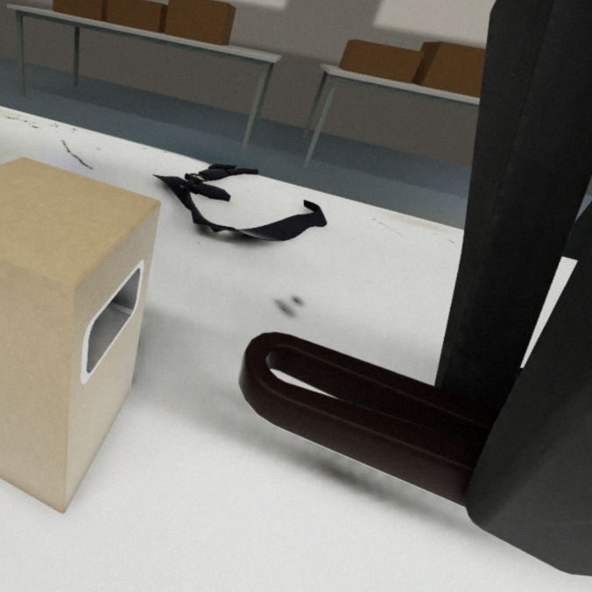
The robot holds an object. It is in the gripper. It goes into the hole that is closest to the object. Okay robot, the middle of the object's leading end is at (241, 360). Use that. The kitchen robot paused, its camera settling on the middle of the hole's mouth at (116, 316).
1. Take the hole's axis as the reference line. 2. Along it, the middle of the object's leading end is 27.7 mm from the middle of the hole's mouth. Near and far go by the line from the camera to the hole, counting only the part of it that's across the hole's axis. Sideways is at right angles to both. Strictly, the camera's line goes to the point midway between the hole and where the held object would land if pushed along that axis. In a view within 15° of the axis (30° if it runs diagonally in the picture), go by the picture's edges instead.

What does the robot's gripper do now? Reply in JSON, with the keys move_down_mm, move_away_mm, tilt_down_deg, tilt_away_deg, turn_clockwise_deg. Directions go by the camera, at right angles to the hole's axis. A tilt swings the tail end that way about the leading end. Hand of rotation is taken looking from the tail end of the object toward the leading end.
{"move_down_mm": 1.5, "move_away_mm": 1.3, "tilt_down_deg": 1, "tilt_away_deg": 0, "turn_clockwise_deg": 0}

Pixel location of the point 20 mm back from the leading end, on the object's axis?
(346, 401)

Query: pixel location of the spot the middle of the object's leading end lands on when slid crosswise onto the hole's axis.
(238, 367)

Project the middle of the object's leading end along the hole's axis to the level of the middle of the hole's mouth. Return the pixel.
(117, 309)
